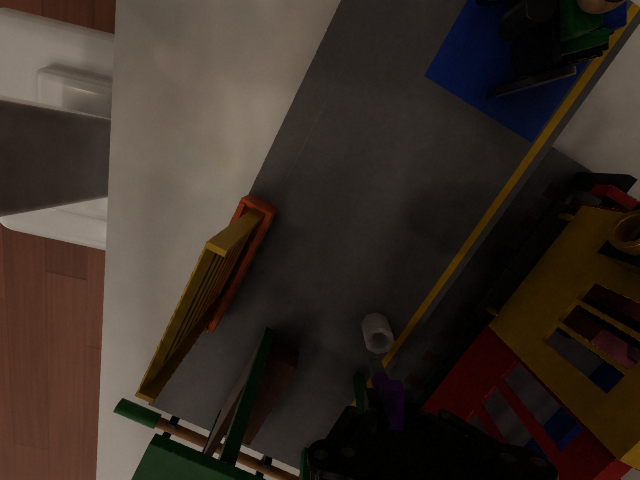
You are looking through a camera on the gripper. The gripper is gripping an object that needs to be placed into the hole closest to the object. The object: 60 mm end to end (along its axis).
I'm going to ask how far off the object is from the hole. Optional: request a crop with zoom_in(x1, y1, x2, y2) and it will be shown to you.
zoom_in(330, 320, 430, 420)
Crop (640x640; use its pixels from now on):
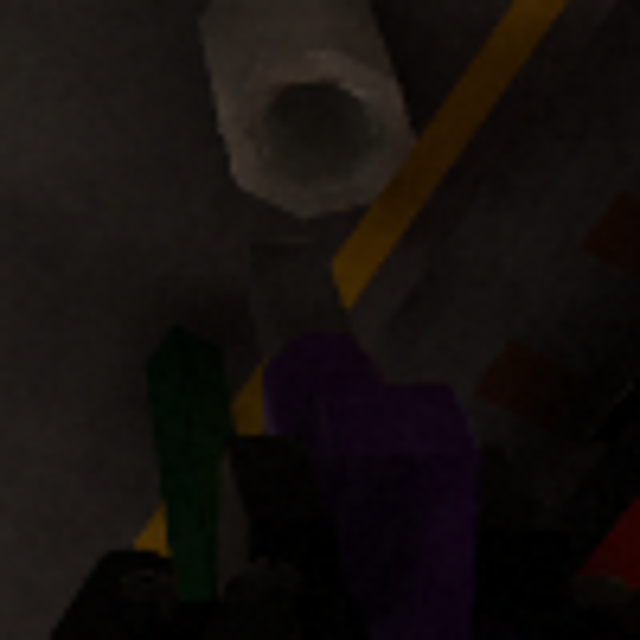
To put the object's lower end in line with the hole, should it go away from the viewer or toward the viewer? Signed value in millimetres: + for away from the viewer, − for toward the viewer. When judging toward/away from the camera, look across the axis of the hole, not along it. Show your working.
Leading end at (280, 261), hole at (317, 136)
Gap along the axis ≈ 16.6 mm
Pushed straight in, it lands at (259, 173)
Its miss has a component of 22.8 px away from the viewer
Scale that way ≈ 7.19 px/mm
Offset = 22.8 / 7.19 = 3.2 mm
So: -3.2
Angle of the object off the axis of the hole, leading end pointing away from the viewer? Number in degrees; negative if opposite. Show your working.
If it were straight, the object would be seen about 38° from end-on
It's seen about 31° from end-on
Its tail end leans 38 - 31 = 7° toward the viewer, so its leading end points away from the viewer
So: 7
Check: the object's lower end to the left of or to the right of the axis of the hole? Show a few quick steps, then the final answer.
Leading end at (280, 261), hole at (317, 136)
Gap along the axis ≈ 16.6 mm
Pushed straight in, it lands at (259, 173)
Its miss has a component of 65.6 px to the left
Scale that way ≈ 8.26 px/mm
Offset = 65.6 / 8.26 = 7.9 mm
So: Left
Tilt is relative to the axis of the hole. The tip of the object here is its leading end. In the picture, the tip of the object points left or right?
left
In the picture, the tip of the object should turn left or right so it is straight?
right
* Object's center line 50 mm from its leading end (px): (378, 566)
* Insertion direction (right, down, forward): [0.02, -0.26, 0.96]
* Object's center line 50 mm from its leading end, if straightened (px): (367, 626)
